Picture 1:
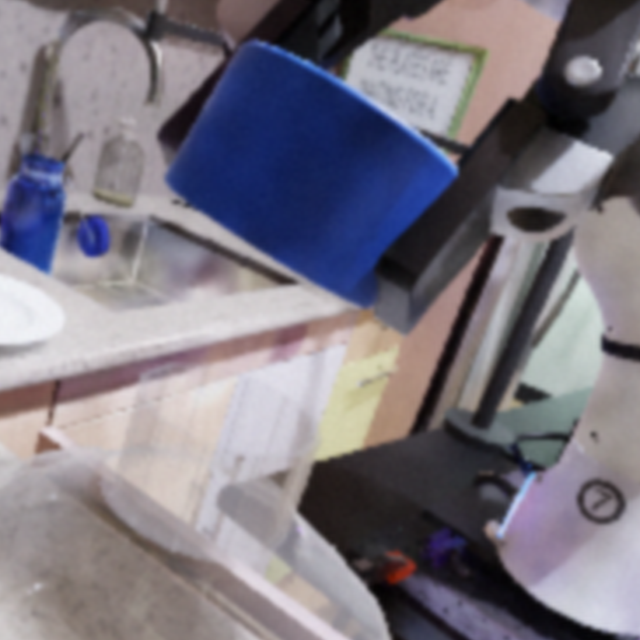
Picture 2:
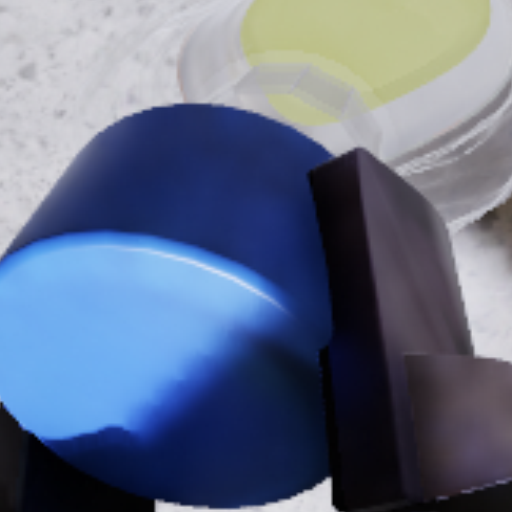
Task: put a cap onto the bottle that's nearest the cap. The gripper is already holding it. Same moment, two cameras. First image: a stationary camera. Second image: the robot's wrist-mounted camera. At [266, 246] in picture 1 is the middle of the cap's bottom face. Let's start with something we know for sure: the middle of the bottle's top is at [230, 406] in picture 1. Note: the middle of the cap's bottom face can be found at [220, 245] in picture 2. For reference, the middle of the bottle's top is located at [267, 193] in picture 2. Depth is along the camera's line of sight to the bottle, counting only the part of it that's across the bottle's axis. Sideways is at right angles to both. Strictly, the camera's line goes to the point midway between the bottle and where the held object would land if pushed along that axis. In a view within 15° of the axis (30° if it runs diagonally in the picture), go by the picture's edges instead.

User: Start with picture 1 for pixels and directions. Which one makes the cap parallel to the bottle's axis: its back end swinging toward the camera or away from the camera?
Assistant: toward

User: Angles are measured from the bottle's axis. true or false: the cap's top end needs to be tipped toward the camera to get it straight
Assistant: true

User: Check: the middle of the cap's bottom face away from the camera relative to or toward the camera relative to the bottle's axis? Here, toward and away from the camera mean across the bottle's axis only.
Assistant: toward

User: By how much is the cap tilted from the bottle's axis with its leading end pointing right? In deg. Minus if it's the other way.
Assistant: -15

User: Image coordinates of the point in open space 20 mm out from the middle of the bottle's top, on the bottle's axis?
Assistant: [260, 309]

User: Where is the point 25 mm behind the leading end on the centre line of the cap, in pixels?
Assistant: [346, 115]

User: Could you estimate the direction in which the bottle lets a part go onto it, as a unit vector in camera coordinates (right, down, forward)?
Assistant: [-0.27, 0.90, 0.34]

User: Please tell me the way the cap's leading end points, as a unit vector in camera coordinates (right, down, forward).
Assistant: [-0.52, 0.83, 0.21]

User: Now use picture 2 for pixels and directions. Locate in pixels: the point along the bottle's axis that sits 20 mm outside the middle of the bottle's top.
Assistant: [243, 237]

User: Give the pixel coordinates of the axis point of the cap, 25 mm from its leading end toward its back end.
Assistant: [161, 389]

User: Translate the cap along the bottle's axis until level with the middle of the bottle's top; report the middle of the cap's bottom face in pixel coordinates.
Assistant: [264, 174]

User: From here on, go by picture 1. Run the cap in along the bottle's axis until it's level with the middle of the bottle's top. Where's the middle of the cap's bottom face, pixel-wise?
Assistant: [216, 407]

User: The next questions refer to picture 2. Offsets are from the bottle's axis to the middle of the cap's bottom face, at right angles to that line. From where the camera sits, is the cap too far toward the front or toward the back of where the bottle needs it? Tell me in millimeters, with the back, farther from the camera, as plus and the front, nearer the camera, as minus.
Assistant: -3 mm

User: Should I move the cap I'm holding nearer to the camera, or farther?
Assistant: I should move it farther.
